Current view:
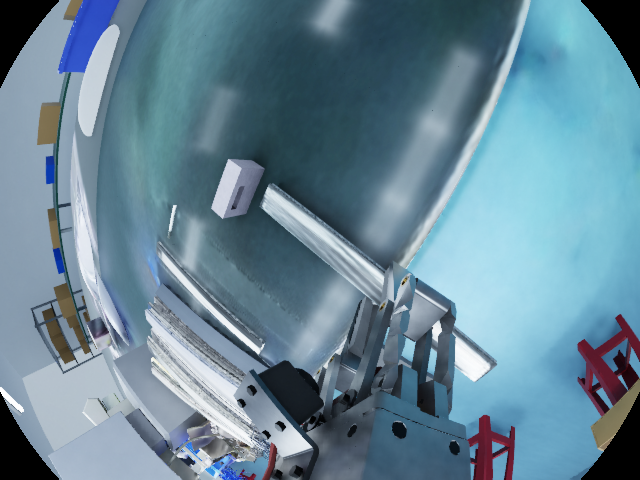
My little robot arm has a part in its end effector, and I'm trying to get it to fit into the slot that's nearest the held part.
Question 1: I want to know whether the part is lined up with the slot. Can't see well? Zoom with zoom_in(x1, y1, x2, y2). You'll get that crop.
zoom_in(200, 140, 370, 310)
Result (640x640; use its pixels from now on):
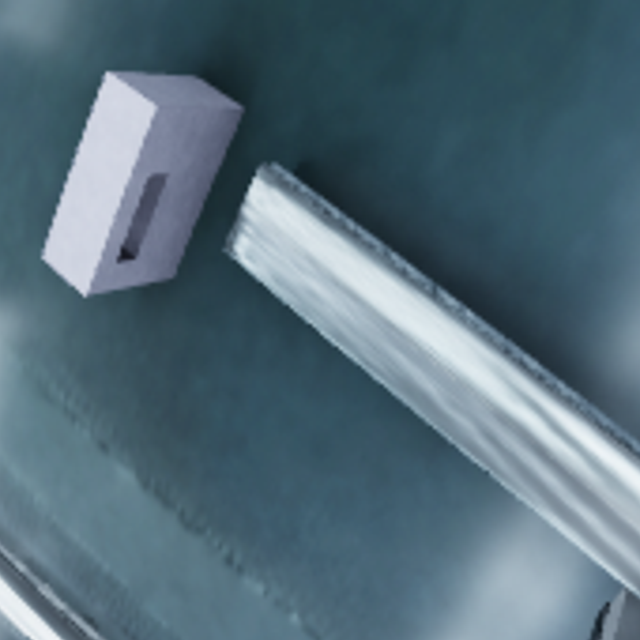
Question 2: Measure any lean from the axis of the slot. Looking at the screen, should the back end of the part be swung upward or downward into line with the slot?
upward
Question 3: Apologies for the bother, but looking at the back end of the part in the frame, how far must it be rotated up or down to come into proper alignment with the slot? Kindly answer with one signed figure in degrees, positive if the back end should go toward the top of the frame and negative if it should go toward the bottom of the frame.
+2°
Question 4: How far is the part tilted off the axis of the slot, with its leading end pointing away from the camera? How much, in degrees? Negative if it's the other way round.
4
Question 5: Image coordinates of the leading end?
x=250, y=206
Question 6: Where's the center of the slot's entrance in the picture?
x=142, y=218
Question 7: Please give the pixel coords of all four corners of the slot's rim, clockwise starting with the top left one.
x=149, y=174, x=169, y=173, x=135, y=259, x=115, y=263
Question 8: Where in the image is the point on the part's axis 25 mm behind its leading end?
x=314, y=258
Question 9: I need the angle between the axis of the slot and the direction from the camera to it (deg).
55 degrees
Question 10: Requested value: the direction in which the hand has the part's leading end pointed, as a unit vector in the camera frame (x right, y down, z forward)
[-0.74, -0.60, 0.30]
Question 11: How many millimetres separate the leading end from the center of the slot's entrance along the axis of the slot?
24.5 mm
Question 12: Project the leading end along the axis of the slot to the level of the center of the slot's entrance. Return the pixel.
x=189, y=161
